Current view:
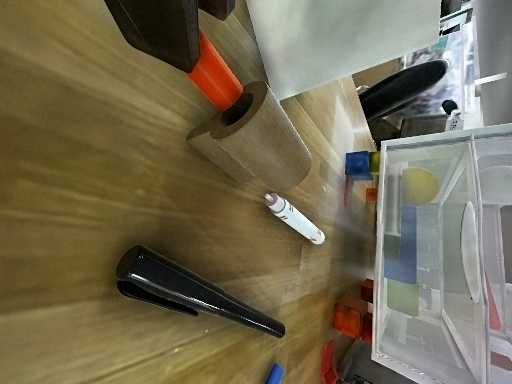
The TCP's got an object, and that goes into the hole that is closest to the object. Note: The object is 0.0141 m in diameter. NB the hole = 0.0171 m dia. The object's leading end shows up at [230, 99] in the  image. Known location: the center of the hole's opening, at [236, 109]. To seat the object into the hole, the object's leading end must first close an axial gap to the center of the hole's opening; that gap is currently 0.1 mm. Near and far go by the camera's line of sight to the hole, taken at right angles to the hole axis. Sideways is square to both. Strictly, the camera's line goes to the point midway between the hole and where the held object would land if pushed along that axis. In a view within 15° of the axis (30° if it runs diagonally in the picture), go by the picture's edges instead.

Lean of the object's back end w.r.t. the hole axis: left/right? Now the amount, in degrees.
0.0°
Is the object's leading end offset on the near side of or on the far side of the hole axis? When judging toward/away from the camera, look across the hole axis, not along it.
Far side
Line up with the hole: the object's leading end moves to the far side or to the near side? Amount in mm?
11 mm to the near side
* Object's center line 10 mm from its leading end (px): [214, 79]
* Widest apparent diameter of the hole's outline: 44 px
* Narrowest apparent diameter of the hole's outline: 18 px
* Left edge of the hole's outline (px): [220, 124]
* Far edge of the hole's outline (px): [230, 102]
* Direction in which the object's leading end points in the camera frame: [0.57, 0.46, 0.68]
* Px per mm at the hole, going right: 2.6
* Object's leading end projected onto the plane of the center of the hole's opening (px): [230, 99]
